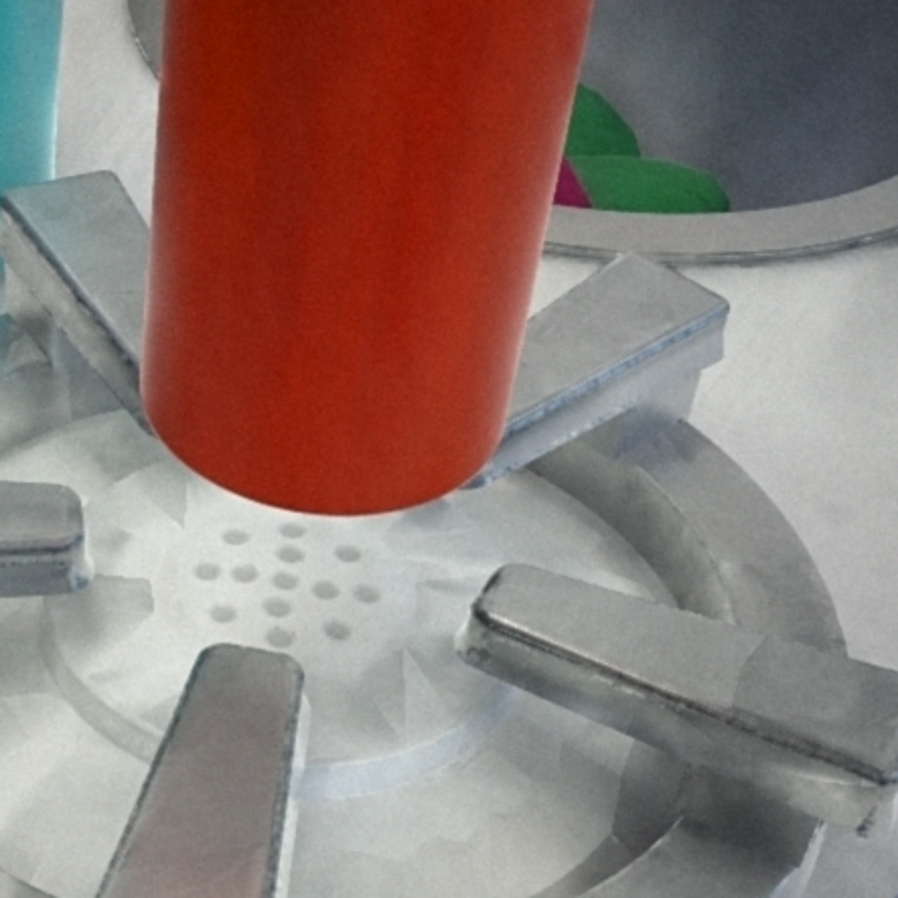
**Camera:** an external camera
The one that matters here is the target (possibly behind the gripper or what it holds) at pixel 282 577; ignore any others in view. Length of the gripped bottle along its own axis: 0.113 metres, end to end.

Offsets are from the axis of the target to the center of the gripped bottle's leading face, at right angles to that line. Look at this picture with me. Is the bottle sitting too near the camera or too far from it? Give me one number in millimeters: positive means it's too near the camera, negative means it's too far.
+14.3 mm

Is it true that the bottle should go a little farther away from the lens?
Yes

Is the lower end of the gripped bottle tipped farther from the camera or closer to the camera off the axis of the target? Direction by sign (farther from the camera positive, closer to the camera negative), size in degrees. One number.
1

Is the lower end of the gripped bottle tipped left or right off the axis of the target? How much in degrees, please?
left, 1°
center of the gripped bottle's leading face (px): (321, 404)
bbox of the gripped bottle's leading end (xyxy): [139, 300, 501, 523]
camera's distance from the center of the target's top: 22.4 cm
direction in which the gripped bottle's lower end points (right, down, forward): [-0.07, 0.68, 0.73]
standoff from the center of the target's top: 34.2 mm
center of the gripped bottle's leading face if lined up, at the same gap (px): (308, 321)
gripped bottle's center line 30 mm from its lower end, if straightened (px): (353, 115)
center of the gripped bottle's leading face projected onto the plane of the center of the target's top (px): (292, 663)
